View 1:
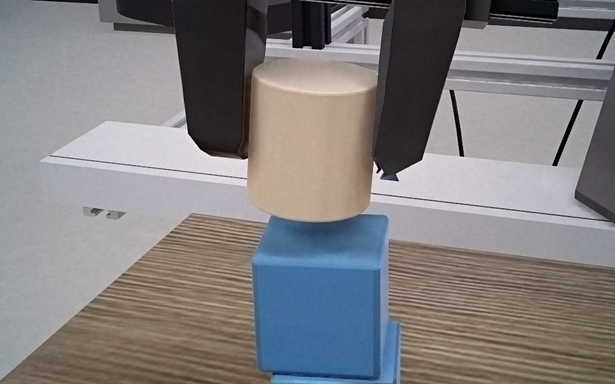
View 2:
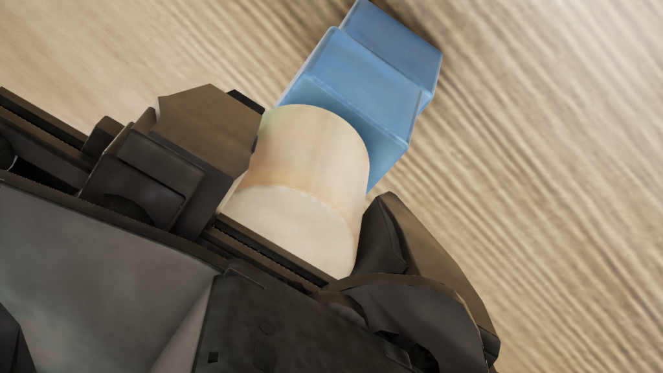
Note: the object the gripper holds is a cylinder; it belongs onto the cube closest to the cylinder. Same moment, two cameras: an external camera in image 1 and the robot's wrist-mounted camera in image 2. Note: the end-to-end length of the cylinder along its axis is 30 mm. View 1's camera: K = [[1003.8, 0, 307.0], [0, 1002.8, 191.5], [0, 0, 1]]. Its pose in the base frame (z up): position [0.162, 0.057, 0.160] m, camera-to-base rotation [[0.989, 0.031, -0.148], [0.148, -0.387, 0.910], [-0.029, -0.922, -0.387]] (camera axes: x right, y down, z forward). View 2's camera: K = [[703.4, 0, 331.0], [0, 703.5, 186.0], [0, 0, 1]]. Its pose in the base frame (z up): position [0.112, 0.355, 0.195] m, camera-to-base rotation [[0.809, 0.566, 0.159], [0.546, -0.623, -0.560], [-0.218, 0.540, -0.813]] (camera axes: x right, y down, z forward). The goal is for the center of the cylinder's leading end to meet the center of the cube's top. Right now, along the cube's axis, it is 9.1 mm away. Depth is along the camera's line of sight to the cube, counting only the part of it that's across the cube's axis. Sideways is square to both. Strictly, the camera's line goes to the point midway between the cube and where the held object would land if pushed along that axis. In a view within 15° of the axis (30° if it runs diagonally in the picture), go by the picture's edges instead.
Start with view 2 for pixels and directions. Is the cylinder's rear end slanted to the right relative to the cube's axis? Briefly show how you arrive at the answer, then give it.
Leading end at [304, 161]
20 mm back along its center line: [287, 216]
If it were straight, that would be at [278, 213]
The difference has a component of 9.6 px to the right
At about 5.12 px/mm, that's 9.6 / 5.12 = 1.9 mm
Its rear end leans asin(1.9 / 20) = 5° that way, so its leading end points to the left
Answer: yes

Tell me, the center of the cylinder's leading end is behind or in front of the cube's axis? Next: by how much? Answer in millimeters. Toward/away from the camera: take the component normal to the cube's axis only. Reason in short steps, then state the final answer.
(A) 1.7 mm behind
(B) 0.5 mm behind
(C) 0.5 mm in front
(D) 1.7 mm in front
View 2: leading end at [304, 161], cube at [323, 152]
View 1: leading end at [308, 198], cube at [322, 236]
Let g be the gap along the axis, d the offset away from view 2's camera, and s the offset to the right in view 2
s ≈ -3.0 mm
In view 2 it looks 3.6 mm out along the axis: 0.55 g + 0.84 d + 0.01 s = 3.6
In view 1 it looks 8.9 mm out along the axis: 0.9 g - 0.43 d + 0.03 s = 8.9
Solving: g = 9.2 mm, d = -1.7 mm
Answer: D
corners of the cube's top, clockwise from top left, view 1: [271, 209], [389, 213], [380, 266], [248, 260]
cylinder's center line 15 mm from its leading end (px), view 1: [312, 137]
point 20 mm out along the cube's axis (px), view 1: [320, 156]
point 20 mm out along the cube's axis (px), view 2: [301, 200]
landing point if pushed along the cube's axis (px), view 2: [314, 141]
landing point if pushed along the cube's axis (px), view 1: [309, 233]
